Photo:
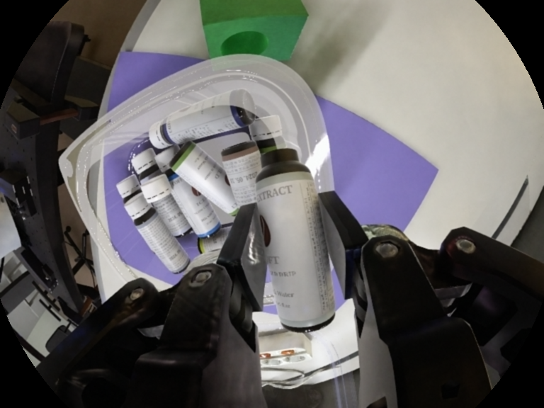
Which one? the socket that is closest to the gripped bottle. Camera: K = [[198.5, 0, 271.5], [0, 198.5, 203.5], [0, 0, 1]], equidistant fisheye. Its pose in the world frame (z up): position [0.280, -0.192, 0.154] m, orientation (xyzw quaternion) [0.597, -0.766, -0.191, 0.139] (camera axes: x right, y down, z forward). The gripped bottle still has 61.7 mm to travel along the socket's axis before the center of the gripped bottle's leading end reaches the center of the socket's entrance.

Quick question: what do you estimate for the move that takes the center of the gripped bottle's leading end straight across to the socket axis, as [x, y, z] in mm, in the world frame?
[-1.4, 3.0, -3.9]

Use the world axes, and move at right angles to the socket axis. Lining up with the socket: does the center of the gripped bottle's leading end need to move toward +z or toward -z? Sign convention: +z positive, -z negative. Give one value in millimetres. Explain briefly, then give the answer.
Move to the right ≈ -2.8 mm, along [-0.02, -1.00, -0.05]
Move away from the viewer ≈ 4.3 mm, along [-0.33, 0.06, -0.94]
z: -2.8 × -0.05 + 4.3 × -0.94 = -3.9 mm
So: -3.9

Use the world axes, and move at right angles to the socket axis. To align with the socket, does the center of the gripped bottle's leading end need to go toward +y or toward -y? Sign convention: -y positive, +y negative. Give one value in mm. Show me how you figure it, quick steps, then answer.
Move to the right ≈ -2.8 mm, along [-0.02, -1.00, -0.05]
Move away from the viewer ≈ 4.3 mm, along [-0.33, 0.06, -0.94]
y: -2.8 × -1.0 + 4.3 × 0.06 = 3.1 mm
So: -3.1

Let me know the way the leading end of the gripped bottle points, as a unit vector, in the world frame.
[0.83, -0.02, -0.55]

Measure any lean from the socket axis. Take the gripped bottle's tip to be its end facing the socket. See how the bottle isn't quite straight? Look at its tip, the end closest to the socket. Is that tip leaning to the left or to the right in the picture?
Right

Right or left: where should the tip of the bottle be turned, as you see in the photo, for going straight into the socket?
left

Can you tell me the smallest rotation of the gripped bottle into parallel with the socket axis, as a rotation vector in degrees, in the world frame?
[0, -14, 1]

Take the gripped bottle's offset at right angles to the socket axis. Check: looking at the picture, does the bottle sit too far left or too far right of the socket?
Too far right

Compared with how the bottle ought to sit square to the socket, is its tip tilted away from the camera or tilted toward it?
Away from the camera

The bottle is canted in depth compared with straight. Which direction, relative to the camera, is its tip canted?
Away from the camera

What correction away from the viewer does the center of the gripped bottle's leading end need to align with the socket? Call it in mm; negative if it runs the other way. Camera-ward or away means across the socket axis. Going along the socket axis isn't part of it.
4.3
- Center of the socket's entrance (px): (244, 46)
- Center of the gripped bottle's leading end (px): (278, 156)
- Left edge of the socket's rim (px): (220, 53)
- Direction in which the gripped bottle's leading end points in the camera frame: [-0.18, -0.98, 0.12]
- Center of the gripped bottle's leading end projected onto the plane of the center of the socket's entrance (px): (248, 40)
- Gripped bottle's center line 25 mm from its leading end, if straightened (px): (291, 214)
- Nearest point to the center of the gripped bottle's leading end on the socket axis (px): (272, 158)
